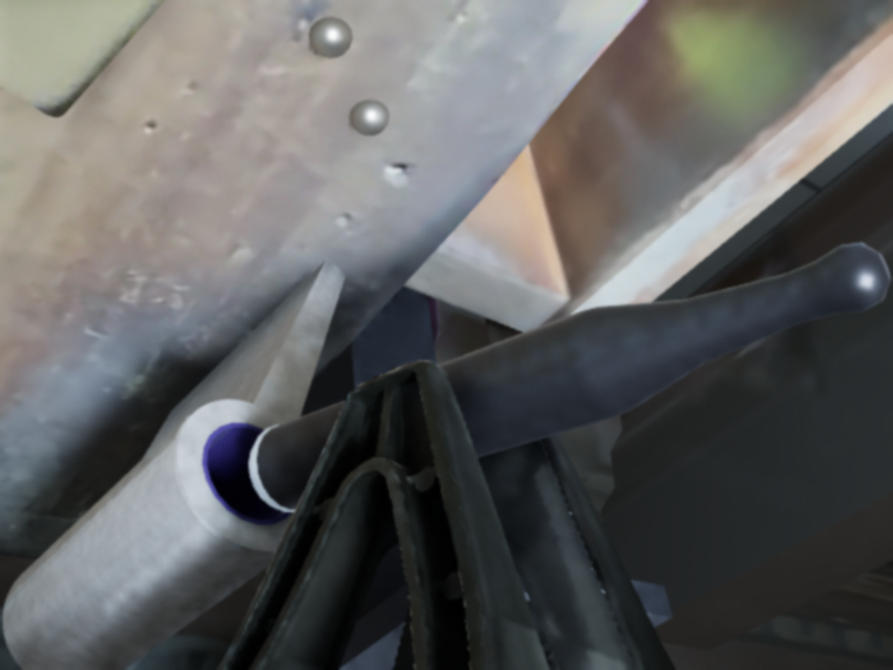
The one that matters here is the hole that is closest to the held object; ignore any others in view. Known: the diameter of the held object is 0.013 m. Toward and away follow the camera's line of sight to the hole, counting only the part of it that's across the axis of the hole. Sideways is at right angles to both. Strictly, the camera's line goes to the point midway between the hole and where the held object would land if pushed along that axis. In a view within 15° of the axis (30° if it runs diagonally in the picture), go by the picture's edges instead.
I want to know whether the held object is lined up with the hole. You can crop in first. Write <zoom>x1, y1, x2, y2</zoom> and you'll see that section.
<zoom>90, 230, 460, 600</zoom>
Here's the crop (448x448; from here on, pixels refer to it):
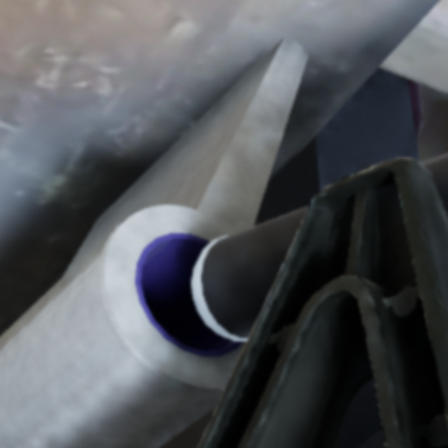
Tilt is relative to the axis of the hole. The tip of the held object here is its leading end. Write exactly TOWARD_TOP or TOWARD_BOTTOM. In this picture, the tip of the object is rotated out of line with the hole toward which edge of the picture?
TOWARD_TOP
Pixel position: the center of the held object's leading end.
[223, 292]
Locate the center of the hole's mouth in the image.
[196, 293]
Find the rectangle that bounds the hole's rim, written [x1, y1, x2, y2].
[140, 238, 248, 350]
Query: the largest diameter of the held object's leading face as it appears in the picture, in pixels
97
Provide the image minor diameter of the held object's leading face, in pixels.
73
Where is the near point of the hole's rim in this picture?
[158, 324]
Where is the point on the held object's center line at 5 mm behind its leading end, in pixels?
[250, 283]
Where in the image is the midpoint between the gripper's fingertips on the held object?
[440, 208]
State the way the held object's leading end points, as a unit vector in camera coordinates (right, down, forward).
[-0.75, 0.30, 0.58]
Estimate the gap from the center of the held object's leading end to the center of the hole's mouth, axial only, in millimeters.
4.4
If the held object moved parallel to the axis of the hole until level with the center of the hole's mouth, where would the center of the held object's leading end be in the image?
[204, 308]
